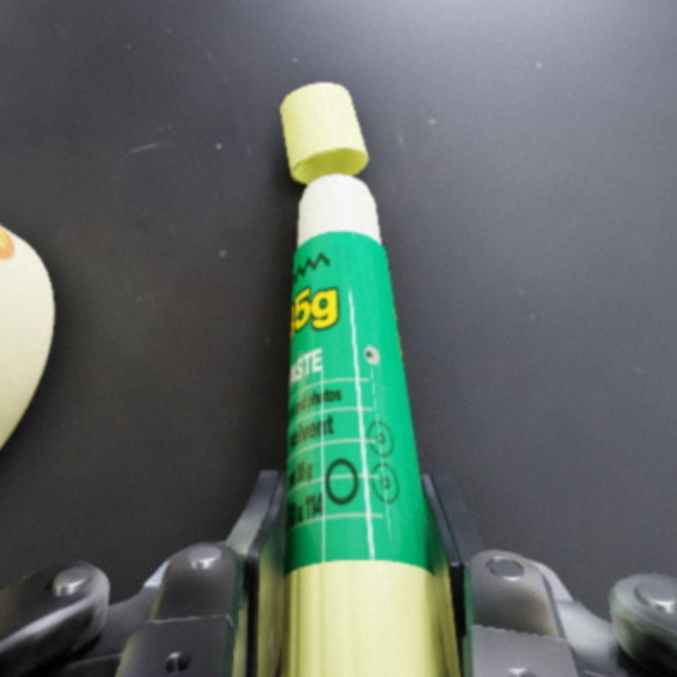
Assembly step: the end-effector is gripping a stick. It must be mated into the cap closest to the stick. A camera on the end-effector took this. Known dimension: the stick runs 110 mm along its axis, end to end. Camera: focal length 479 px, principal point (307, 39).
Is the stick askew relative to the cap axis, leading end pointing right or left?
right
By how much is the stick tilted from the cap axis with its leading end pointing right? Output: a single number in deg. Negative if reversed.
8
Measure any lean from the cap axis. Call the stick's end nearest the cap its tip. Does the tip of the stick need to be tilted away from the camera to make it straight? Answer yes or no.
no
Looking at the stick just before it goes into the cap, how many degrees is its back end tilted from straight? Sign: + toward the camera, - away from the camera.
+20°
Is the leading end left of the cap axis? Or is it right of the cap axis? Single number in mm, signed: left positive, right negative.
0.1
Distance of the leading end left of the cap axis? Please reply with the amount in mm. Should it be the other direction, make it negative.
0.1
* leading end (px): (336, 197)
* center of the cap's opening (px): (330, 167)
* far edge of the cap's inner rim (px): (333, 182)
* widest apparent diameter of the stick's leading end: 68 px
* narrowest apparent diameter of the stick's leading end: 47 px
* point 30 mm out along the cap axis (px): (348, 248)
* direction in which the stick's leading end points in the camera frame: [0.00, -0.52, 0.86]
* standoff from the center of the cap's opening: 12.7 mm
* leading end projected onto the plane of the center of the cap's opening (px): (329, 165)
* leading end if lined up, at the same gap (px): (337, 199)
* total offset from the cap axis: 2.0 mm
